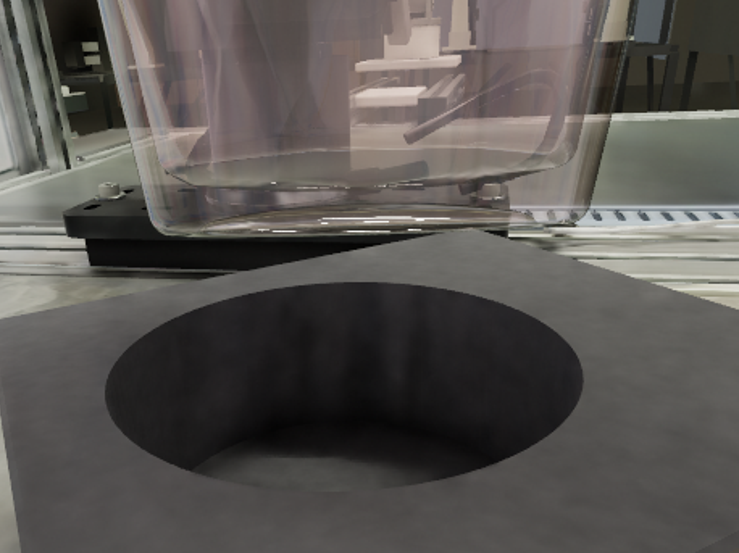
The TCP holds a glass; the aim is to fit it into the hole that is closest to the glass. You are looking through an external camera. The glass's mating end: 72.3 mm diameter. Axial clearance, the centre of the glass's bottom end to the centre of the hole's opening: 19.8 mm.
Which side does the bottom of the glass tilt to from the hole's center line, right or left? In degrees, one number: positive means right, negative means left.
-1
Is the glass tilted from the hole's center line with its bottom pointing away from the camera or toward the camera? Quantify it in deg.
toward, 16°
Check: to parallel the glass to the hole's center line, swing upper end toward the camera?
yes
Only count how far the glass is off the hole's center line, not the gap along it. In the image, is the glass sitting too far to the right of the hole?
Yes
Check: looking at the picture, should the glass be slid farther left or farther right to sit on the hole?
Farther left
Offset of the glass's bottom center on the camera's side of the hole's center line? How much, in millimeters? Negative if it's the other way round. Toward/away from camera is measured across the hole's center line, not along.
-0.6
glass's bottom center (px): (363, 232)
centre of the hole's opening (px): (338, 355)
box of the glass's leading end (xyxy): [153, 222, 586, 238]
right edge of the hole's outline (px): (572, 348)
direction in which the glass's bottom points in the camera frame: [0.03, 0.98, 0.20]
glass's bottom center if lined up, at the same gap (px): (334, 234)
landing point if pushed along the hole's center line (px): (365, 353)
